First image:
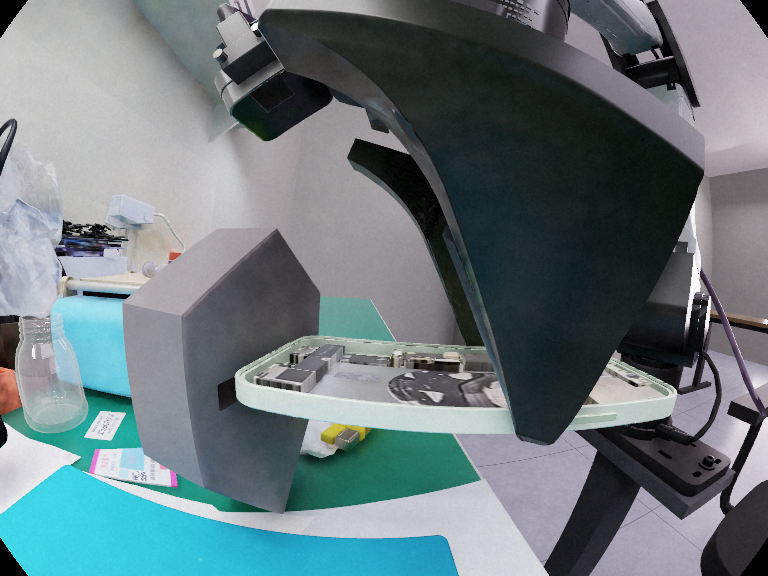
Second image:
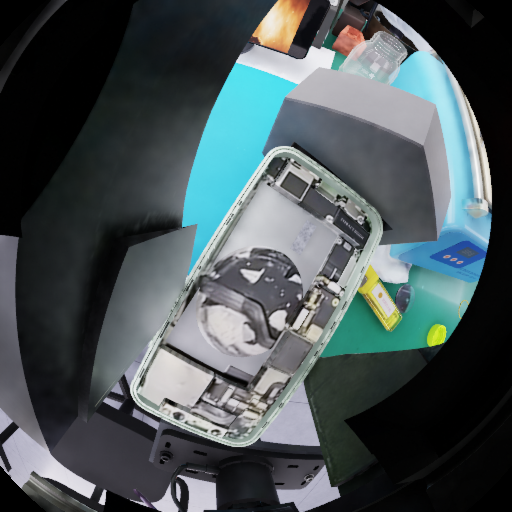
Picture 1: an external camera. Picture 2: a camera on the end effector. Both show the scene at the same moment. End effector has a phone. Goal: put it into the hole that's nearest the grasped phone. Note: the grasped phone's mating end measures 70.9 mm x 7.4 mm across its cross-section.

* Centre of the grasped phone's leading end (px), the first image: [272, 359]
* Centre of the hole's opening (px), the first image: [273, 368]
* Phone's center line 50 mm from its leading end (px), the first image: [401, 374]
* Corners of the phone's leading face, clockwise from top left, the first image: [230, 372], [300, 336], [300, 351], [232, 394]
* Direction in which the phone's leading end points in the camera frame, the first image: [-0.99, -0.06, 0.12]
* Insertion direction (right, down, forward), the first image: [-0.98, -0.08, 0.19]
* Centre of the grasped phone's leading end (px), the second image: [336, 181]
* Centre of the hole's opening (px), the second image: [344, 188]
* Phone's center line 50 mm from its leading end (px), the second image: [289, 267]
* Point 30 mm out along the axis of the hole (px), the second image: [316, 231]
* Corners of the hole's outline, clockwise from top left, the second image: [293, 141], [393, 229], [382, 231], [288, 149]
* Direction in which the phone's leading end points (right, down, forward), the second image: [0.52, -0.85, 0.10]
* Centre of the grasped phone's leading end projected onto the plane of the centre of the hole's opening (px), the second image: [340, 176]
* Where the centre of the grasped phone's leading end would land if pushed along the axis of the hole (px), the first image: [264, 358]

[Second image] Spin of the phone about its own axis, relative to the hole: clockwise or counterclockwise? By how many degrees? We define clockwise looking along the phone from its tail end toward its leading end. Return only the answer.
0°

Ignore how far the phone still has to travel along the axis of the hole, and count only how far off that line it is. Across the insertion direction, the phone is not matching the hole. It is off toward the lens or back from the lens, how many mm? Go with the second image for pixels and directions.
Toward the lens, 8.0 mm.

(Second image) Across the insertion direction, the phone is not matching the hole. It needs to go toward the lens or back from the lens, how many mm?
Back from the lens, 8.0 mm.

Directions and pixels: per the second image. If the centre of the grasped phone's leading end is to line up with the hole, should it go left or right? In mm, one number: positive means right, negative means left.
5.3

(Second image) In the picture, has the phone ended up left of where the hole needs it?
Yes

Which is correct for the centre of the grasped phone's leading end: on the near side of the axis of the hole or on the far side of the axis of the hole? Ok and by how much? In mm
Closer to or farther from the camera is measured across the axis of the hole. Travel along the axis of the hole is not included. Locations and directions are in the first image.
Near side, 9.0 mm

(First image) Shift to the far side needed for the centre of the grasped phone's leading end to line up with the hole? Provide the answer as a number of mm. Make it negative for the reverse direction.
9.0

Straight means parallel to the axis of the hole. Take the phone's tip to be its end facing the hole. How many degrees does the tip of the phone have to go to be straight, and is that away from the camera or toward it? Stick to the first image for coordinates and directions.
4°, away from the camera
